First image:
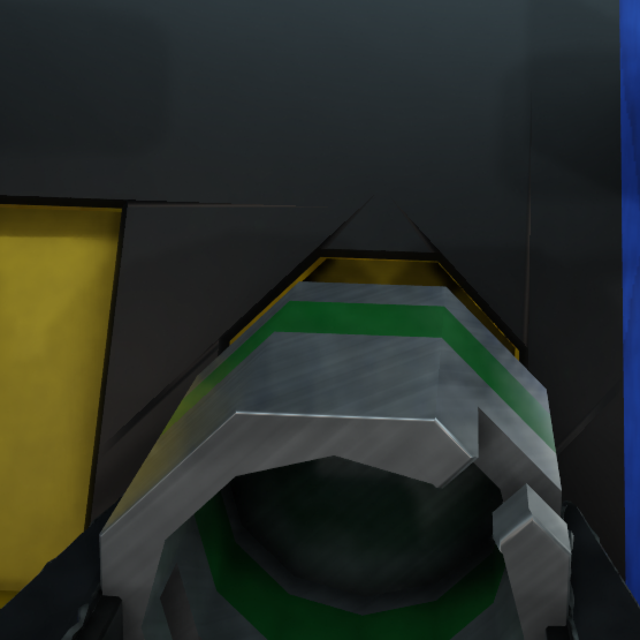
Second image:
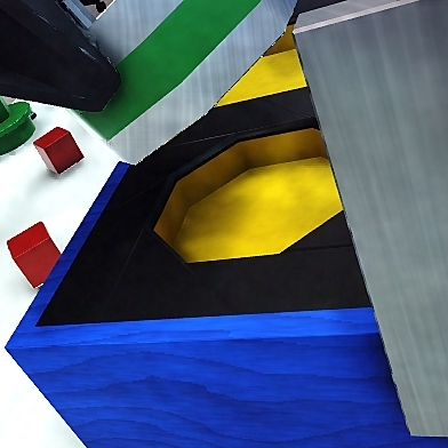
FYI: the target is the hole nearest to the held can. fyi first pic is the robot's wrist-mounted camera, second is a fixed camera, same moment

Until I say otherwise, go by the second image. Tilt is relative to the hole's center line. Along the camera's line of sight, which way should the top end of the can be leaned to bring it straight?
Toward the camera

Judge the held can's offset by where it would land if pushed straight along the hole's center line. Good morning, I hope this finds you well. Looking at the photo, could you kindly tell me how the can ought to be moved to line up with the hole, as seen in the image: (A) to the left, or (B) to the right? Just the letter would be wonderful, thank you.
B

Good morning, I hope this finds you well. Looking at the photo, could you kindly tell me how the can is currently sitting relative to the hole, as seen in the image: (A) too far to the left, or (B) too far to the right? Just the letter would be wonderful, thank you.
A

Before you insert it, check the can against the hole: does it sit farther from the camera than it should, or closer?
Closer

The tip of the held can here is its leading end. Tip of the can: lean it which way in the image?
Left

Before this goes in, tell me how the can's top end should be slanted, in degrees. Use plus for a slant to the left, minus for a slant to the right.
-19.3°
